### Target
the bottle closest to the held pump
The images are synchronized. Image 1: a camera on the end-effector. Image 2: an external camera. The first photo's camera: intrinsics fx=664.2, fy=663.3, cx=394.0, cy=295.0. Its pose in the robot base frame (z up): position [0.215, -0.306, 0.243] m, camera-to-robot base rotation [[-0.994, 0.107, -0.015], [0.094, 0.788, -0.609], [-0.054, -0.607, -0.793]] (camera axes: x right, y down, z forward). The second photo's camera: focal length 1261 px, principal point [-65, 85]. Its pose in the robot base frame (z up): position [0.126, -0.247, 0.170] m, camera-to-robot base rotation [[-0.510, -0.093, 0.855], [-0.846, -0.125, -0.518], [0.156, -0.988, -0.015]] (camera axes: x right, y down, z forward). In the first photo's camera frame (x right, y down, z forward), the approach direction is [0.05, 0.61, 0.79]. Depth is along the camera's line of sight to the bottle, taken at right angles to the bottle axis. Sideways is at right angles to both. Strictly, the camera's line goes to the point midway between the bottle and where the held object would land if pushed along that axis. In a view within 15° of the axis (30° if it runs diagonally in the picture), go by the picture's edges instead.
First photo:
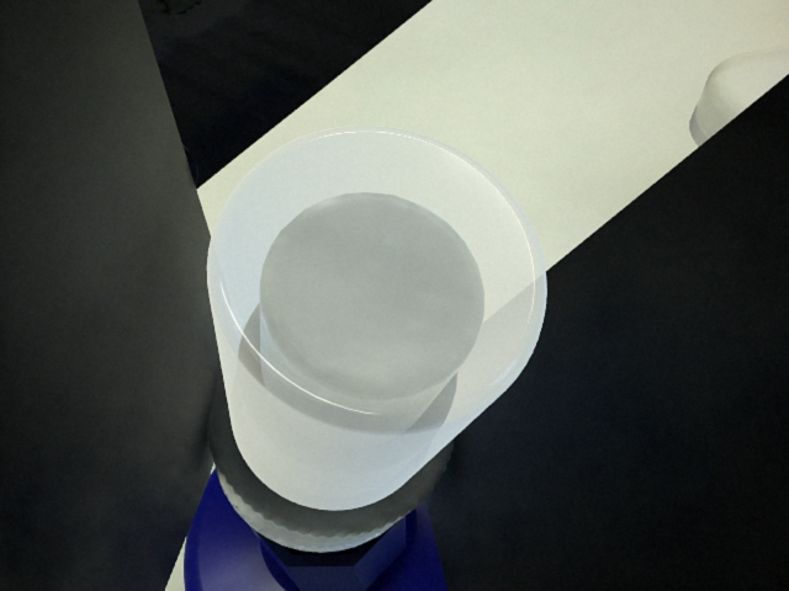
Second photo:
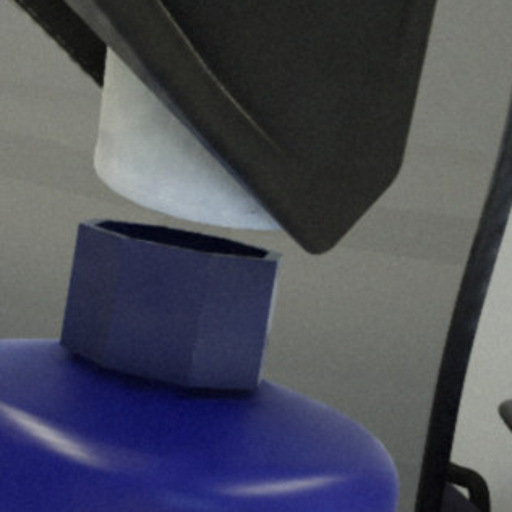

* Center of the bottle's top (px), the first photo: [325, 486]
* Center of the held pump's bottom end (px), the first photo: [324, 438]
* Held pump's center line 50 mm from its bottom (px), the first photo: [385, 259]
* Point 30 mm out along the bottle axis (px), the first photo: [283, 372]
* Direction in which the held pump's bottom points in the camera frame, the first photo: [-0.17, 0.41, 0.89]
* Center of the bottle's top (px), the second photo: [181, 238]
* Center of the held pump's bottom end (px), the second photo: [223, 176]
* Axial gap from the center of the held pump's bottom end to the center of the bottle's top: 7.1 mm
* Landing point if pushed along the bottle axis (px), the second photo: [213, 242]
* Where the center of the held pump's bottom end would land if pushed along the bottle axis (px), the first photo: [331, 460]
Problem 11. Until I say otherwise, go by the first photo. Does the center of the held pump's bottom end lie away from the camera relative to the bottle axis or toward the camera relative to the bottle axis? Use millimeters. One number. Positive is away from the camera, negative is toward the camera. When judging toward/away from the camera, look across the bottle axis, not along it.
3.3
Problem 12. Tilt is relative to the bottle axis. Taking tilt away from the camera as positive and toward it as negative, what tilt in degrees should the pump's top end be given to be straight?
+16.4°
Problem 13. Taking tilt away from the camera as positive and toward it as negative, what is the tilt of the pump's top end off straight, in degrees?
-16.4°
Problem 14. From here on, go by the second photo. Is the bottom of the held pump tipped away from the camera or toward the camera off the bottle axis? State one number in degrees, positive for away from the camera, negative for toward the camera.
17.9
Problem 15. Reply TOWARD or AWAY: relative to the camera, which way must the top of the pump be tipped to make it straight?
AWAY
